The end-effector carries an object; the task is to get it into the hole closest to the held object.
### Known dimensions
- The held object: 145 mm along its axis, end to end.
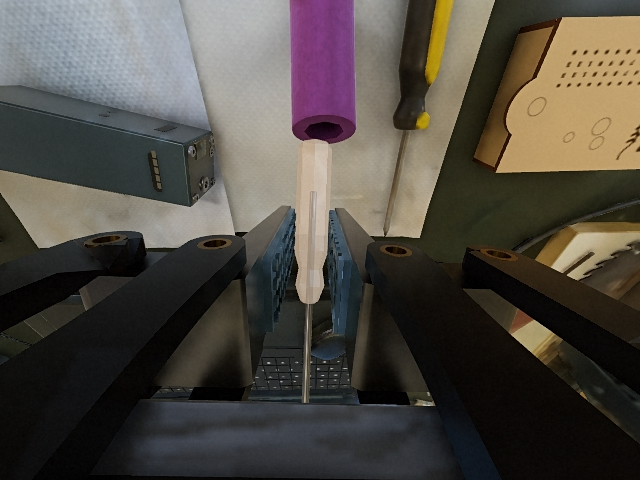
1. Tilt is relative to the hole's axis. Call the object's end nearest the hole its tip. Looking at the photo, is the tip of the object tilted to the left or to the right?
To the right.
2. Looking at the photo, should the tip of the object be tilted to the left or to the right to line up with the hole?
To the left.
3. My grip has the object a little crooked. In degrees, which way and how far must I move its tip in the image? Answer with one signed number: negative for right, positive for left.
3°
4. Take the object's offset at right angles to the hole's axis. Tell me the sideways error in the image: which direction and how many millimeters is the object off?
Left, 4.2 mm
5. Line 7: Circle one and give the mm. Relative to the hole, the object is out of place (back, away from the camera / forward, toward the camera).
Back, away from the camera, 2.3 mm
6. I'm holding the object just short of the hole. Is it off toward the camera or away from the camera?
It's off away from the camera.
